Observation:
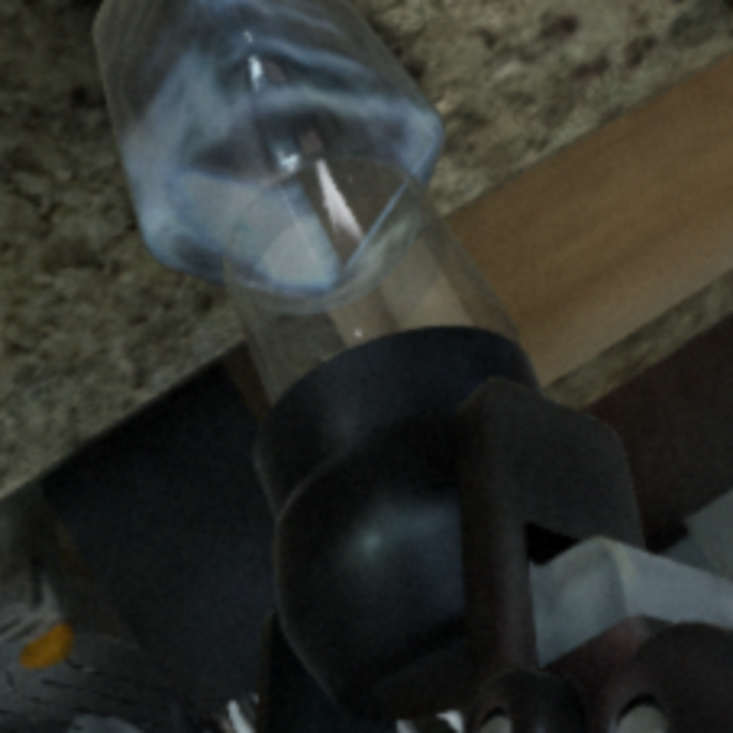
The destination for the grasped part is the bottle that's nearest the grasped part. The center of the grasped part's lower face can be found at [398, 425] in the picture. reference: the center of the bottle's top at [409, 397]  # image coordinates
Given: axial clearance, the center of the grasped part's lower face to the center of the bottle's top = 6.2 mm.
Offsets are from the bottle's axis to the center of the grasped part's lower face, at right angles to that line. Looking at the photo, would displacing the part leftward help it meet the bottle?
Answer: No
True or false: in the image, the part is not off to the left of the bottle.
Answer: False
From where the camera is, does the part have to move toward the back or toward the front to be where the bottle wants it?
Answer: back
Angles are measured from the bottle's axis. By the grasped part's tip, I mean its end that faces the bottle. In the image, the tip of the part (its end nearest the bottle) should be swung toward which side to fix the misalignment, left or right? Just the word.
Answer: left
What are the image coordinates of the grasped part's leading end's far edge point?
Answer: [431, 485]
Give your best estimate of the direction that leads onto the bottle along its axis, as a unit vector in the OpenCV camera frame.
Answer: [-0.43, -0.70, 0.57]
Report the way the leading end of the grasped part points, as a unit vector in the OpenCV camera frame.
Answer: [-0.34, -0.73, 0.59]
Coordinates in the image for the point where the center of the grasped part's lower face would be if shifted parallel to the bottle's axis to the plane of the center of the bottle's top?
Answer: [383, 397]
